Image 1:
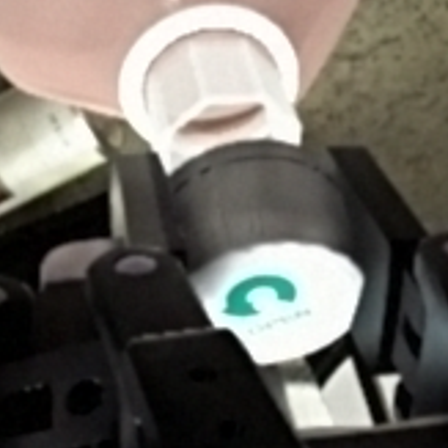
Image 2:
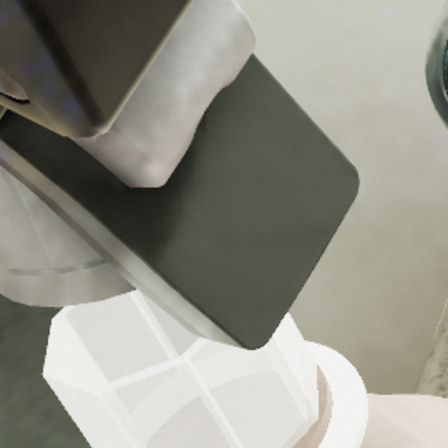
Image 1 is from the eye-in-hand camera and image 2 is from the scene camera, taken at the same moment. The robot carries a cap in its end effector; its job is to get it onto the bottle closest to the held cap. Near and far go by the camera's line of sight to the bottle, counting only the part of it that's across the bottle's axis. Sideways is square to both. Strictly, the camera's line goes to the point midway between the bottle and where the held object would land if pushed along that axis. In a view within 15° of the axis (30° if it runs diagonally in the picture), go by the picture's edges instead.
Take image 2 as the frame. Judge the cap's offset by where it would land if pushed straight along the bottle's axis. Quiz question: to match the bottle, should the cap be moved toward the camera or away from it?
Toward it

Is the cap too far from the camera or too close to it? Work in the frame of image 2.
Too far from the camera, by 3.2 mm.

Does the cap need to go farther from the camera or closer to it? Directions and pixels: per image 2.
Closer to the camera, by 3.2 mm.

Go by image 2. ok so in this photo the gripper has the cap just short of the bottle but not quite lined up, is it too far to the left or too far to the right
too far to the right

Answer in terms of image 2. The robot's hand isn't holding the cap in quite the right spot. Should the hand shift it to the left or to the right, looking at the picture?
It should shift it to the left.

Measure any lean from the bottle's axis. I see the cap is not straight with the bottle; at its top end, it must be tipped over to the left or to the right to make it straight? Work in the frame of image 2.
It must be tipped to the left.

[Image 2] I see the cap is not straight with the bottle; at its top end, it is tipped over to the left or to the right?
It is tipped to the right.
